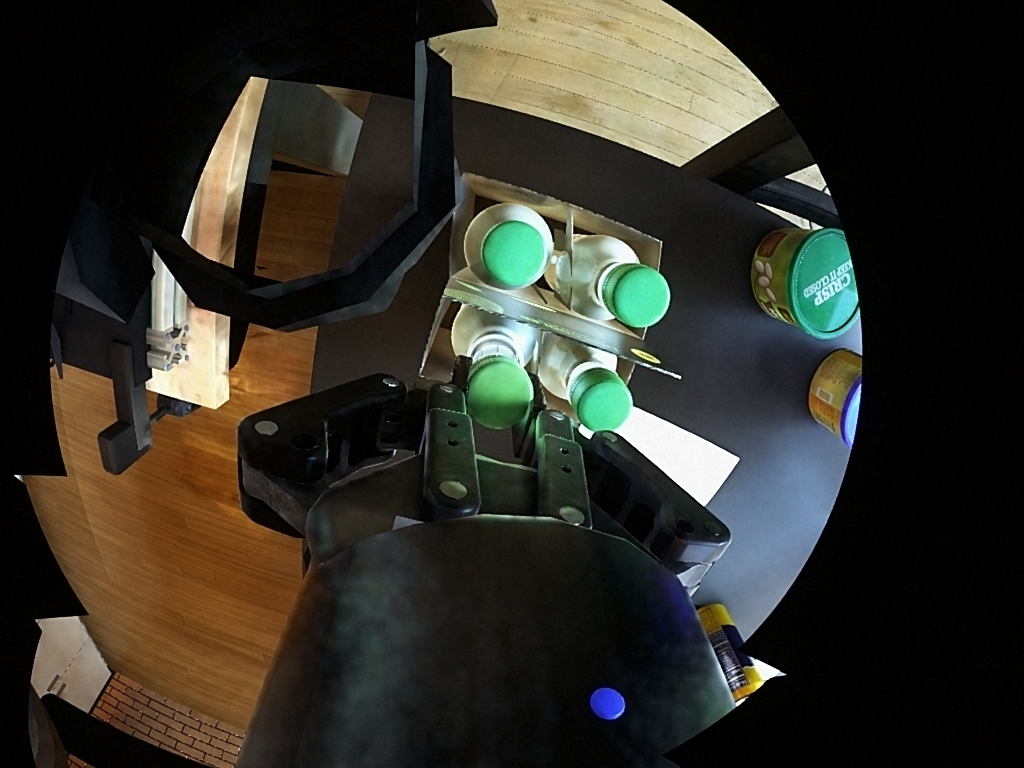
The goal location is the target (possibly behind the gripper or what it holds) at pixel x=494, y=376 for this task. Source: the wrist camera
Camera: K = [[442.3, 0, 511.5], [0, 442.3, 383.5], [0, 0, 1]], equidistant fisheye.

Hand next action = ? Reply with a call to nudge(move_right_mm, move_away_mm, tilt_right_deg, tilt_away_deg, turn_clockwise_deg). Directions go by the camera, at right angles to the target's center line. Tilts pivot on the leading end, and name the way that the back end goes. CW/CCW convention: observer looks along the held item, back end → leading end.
nudge(-0.4, -1.5, -4, 8, 0)
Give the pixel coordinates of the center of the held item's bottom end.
(496, 386)
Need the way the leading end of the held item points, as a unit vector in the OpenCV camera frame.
[-0.10, -0.20, 0.97]
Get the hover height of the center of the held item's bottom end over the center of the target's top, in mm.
7.8
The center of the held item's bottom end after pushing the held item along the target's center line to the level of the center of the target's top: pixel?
(495, 379)
